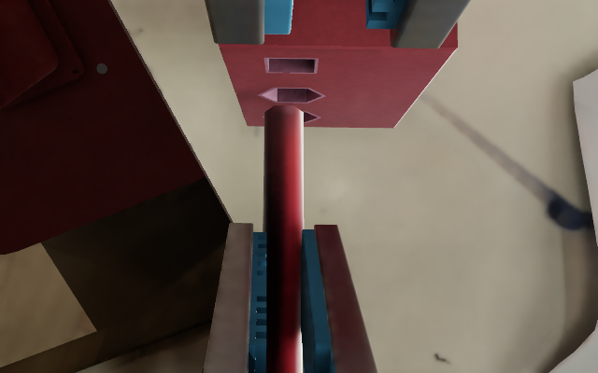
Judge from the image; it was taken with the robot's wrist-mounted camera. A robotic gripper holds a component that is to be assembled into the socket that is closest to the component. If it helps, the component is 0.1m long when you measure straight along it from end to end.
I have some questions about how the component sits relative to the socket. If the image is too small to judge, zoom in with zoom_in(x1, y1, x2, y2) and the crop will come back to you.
zoom_in(180, 50, 400, 270)
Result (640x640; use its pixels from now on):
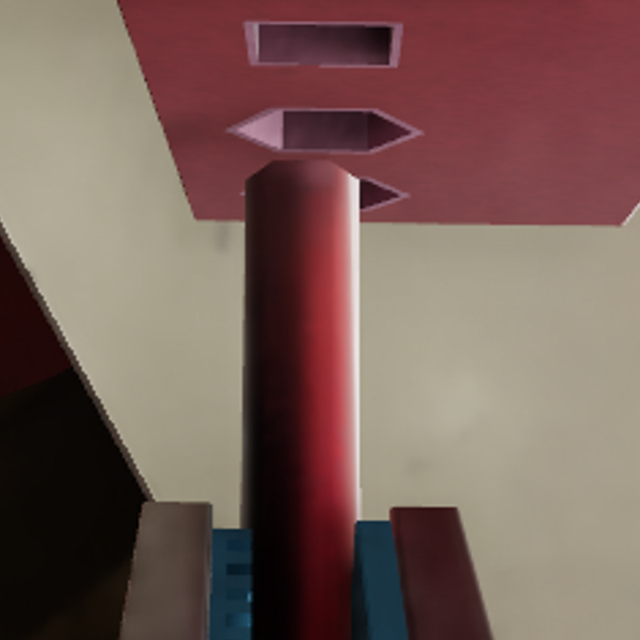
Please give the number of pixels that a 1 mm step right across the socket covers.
10.8
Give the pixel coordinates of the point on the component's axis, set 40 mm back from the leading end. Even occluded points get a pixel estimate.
(300, 588)
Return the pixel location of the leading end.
(302, 160)
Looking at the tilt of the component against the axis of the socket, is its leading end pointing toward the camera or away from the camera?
away
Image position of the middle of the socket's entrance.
(324, 131)
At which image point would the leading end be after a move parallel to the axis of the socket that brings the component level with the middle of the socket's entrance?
(302, 130)
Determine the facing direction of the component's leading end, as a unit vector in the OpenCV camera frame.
[0.00, -0.96, 0.28]
